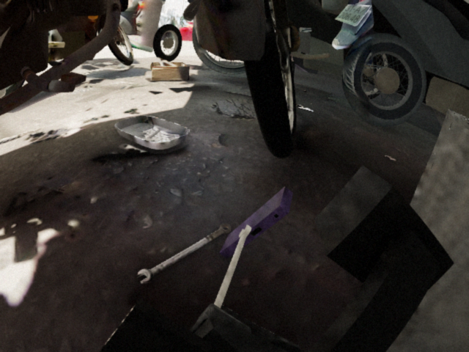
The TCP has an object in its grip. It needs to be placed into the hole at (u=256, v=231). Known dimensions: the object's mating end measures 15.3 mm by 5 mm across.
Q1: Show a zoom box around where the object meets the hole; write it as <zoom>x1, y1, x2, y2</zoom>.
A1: <zoom>210, 180, 310, 280</zoom>
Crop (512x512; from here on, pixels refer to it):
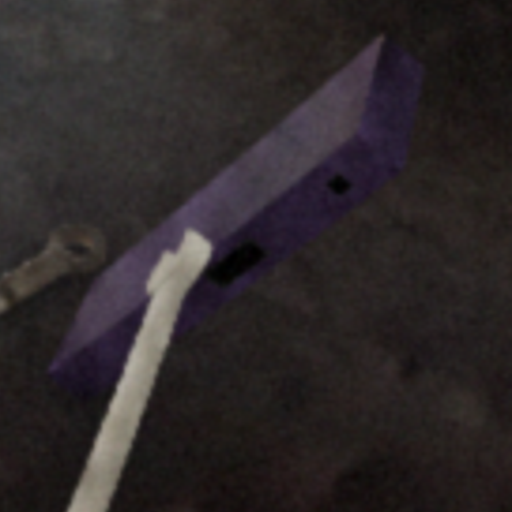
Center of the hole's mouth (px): (235, 264)
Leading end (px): (186, 246)
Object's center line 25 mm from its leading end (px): (159, 321)
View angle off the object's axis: 37 degrees
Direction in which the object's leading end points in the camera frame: [0.25, -0.38, 0.89]
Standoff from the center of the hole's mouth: 18 mm
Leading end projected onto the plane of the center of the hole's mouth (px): (209, 191)
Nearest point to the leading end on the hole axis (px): (214, 319)
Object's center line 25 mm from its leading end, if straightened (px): (150, 330)
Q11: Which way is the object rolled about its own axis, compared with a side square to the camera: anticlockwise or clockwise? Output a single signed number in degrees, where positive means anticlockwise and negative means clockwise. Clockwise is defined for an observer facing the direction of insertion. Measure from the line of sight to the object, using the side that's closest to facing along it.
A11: -20
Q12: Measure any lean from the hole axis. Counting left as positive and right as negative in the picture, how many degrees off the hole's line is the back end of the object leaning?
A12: -2°
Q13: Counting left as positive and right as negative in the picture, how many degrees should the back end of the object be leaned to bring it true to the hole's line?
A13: 2°
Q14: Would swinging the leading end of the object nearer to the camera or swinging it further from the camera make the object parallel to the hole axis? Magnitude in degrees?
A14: Nearer, 7 degrees
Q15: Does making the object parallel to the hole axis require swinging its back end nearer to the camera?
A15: No
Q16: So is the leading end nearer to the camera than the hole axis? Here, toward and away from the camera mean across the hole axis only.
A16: Yes
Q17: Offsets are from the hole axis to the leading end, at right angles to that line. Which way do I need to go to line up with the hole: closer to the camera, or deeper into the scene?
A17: Deeper into the scene.
